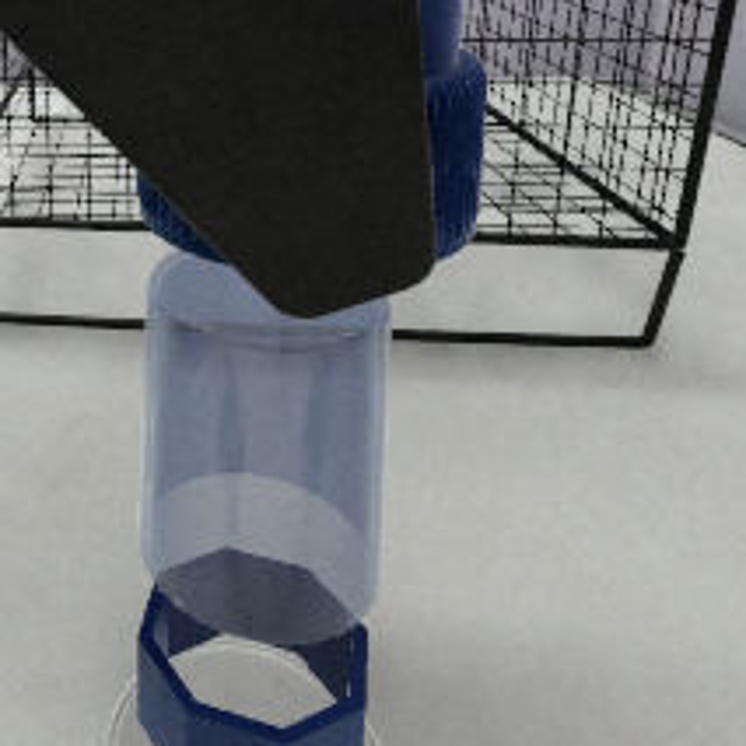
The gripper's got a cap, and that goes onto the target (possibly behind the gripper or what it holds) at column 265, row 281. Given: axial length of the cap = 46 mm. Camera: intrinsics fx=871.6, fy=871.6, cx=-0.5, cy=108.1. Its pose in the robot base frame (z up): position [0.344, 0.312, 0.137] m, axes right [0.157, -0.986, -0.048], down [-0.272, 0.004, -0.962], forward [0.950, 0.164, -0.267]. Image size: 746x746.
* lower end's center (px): (297, 209)
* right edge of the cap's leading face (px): (473, 218)
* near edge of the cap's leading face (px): (297, 280)
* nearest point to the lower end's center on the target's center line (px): (267, 220)
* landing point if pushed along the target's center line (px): (295, 269)

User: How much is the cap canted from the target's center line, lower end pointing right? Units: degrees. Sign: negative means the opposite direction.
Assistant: 1.3

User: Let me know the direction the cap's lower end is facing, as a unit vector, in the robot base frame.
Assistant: [0.00, -0.02, -1.00]

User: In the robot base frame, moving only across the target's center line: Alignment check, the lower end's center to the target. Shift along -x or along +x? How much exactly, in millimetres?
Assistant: 3 mm -x

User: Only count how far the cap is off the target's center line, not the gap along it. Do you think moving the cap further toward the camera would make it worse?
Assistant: No

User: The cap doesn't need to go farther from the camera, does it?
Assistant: No, it doesn't.

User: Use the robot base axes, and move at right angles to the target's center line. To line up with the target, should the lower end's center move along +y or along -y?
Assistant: +y

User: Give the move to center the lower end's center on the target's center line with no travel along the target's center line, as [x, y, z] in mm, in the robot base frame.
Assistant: [-2.6, 2.9, 0.0]
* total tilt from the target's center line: 1.3°
